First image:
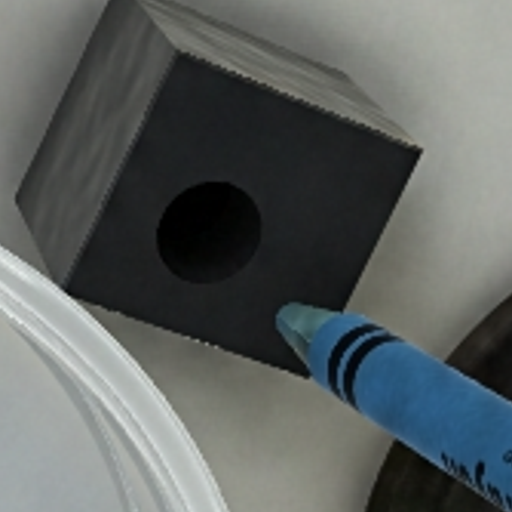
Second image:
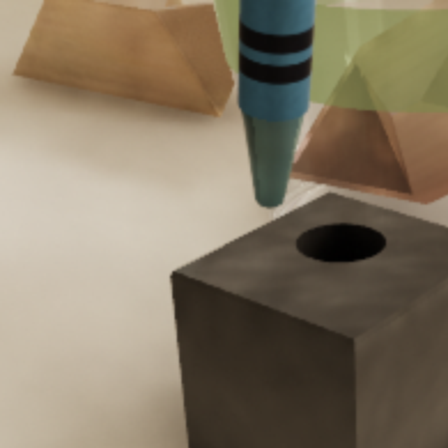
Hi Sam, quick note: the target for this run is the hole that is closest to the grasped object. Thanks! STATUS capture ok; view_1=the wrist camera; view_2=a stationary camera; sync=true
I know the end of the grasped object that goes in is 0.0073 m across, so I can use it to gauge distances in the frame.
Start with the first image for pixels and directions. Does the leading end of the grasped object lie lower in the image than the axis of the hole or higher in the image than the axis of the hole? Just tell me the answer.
lower
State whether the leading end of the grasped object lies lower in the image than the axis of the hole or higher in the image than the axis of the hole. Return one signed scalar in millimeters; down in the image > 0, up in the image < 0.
7
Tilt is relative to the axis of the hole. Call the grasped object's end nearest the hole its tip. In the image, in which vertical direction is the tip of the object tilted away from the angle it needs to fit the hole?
Down
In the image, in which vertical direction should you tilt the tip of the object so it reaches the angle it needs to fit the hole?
Up
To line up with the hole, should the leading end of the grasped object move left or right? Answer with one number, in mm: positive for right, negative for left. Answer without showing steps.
-6
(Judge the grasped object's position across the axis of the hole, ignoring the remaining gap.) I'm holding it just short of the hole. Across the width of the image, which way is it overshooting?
To the right.
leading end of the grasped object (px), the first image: x=289, y=318
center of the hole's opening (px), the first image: x=209, y=233
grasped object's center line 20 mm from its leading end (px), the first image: x=378, y=374
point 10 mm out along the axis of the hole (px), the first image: x=235, y=270
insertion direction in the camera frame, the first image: [-0.33, -0.27, 0.91]
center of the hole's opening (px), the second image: x=340, y=242
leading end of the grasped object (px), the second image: x=269, y=202
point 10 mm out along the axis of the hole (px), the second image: x=339, y=165
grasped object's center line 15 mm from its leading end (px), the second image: x=274, y=84
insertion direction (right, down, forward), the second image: [0.02, 0.85, 0.52]
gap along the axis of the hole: 8 mm
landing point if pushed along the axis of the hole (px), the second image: x=272, y=260
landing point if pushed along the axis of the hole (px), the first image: x=269, y=289
